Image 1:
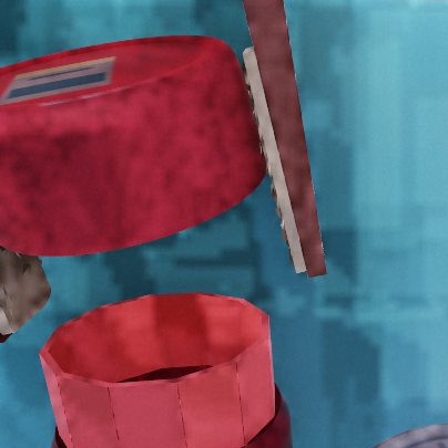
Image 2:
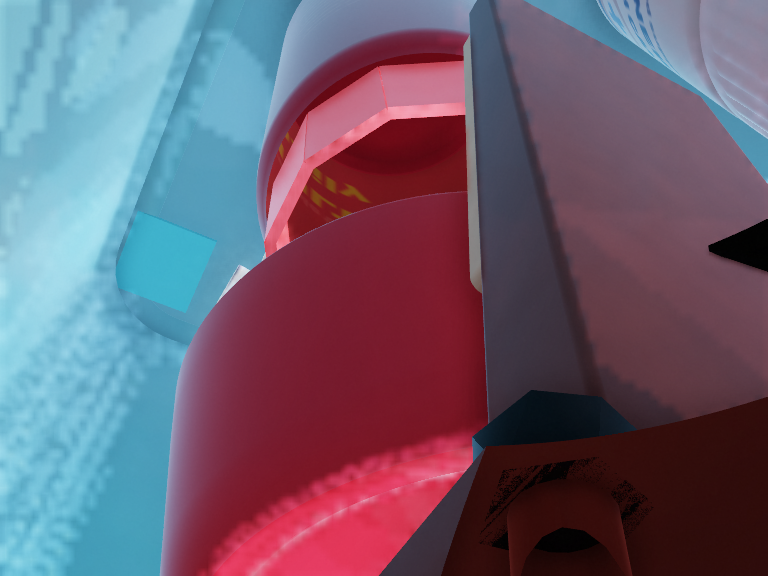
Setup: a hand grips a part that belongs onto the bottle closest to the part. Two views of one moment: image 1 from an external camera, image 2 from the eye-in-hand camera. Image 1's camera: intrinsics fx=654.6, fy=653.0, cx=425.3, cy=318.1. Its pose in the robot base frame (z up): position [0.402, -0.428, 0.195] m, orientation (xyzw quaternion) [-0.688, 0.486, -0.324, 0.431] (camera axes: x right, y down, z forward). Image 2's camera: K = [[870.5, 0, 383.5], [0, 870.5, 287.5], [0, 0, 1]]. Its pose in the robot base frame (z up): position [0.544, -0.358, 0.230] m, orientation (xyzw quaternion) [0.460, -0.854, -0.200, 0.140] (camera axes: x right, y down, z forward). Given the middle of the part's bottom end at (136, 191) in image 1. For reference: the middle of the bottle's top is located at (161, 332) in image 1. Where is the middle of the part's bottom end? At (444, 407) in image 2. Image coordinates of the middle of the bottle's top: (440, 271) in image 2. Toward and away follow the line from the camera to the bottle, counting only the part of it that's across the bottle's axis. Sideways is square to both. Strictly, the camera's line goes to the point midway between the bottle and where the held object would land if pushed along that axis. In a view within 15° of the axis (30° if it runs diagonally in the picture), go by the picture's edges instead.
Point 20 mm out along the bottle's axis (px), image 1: (146, 236)
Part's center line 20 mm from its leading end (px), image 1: (93, 80)
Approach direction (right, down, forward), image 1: [-0.03, 0.91, 0.42]
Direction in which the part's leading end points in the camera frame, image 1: [0.11, 0.82, 0.57]
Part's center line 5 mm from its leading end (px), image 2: (453, 449)
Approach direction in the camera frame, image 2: [-0.05, -0.47, 0.88]
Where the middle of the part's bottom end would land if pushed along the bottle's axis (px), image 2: (417, 270)
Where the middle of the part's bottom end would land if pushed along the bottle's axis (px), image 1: (158, 327)
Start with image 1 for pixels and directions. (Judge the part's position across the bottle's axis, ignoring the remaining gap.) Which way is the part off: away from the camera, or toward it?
away
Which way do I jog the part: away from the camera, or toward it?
toward
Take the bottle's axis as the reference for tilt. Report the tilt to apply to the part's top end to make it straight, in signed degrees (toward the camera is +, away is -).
-6°
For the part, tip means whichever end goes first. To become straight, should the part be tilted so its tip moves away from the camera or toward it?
It should be tilted so its tip moves toward the camera.
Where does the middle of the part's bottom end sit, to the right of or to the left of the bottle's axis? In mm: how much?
Left, 0.5 mm
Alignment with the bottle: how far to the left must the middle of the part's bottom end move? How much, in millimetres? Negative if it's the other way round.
-0.5
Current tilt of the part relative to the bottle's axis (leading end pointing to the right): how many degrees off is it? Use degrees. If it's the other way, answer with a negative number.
11
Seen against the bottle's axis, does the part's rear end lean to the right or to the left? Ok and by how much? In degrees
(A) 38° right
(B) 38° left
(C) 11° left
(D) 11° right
C
